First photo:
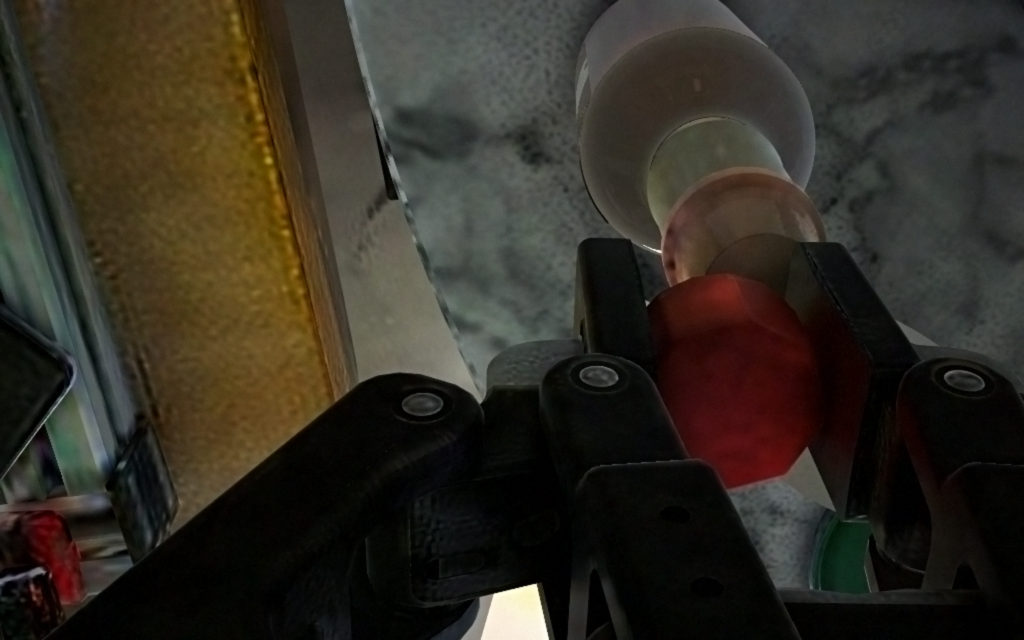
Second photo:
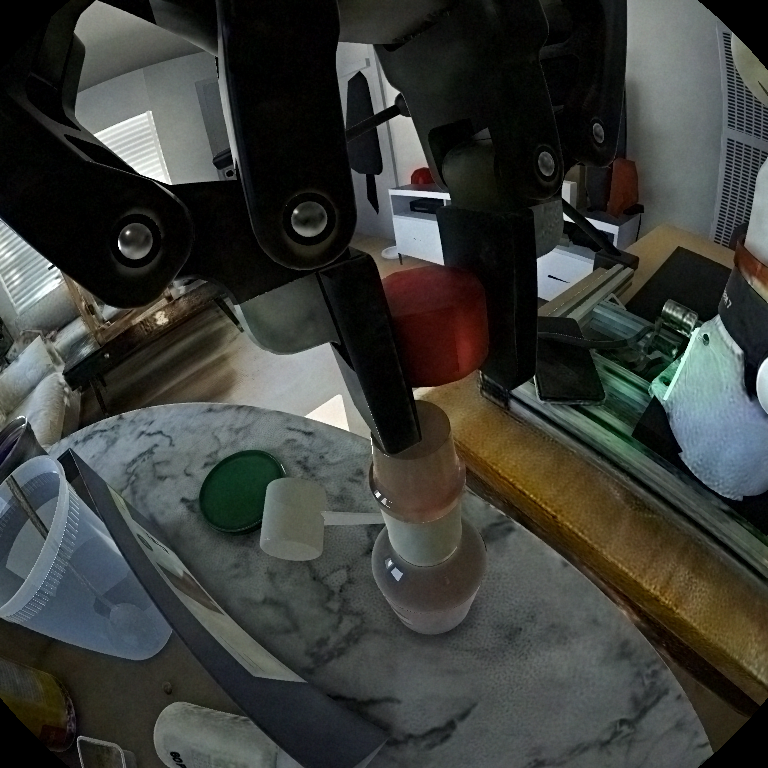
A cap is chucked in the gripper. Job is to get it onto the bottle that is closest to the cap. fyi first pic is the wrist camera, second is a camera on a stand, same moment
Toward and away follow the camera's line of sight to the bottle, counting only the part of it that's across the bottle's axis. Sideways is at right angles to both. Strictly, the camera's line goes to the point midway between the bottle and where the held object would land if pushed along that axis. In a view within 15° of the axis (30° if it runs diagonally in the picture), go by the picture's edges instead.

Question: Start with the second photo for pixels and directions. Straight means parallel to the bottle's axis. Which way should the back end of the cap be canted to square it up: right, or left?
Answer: It should be canted right.

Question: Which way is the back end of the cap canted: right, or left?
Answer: It's canted left.

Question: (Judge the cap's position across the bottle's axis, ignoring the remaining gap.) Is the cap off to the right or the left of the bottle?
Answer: It's off to the right.

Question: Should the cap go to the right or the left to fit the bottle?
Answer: It should go to the left.

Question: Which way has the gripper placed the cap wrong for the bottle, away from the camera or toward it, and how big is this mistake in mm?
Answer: Away from the camera, 7.3 mm.

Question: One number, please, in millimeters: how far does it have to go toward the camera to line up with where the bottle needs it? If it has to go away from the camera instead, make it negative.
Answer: +7.3 mm

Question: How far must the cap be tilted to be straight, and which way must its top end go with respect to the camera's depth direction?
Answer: 3 degrees, top end toward the camera

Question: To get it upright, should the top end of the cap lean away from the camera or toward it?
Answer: toward
